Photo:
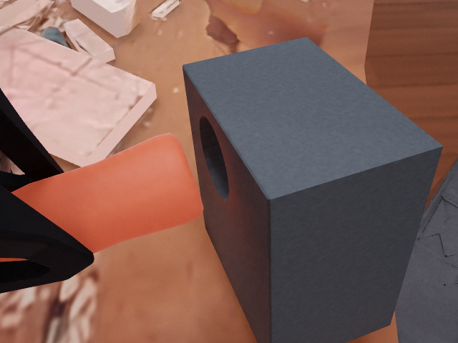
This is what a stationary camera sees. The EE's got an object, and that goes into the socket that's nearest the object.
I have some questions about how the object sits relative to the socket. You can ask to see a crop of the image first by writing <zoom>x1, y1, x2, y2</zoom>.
<zoom>0, 0, 280, 280</zoom>
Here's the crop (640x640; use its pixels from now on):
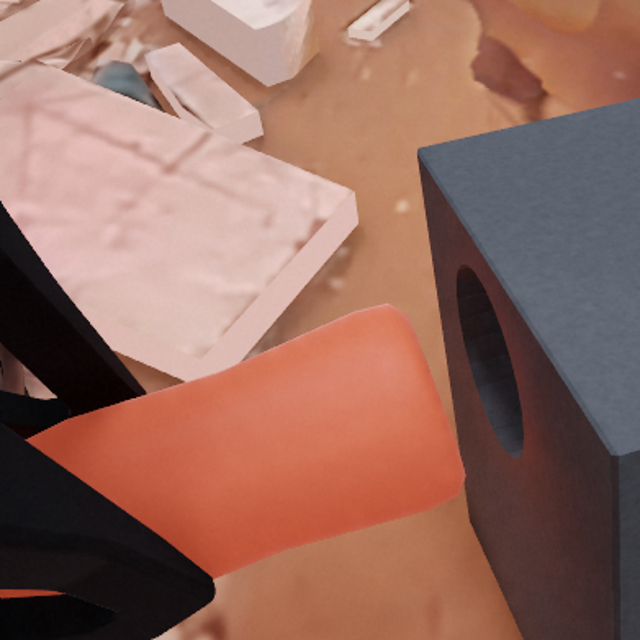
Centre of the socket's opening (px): (488, 362)
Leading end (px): (435, 395)
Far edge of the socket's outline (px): (470, 368)
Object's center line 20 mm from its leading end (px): (316, 438)
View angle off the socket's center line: 78°
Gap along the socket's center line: 11.8 mm
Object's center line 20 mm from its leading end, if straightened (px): (313, 430)
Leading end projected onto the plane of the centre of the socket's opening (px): (504, 375)

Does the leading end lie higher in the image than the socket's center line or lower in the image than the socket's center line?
Lower

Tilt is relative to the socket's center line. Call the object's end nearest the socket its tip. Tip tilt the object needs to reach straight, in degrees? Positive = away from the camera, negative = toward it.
+6°

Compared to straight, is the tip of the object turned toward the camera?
Yes

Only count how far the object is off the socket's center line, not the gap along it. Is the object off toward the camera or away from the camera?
toward the camera

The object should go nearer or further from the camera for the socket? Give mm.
Further, 10.0 mm.

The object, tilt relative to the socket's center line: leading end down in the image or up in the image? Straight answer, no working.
Up

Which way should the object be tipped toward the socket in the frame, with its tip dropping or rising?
dropping
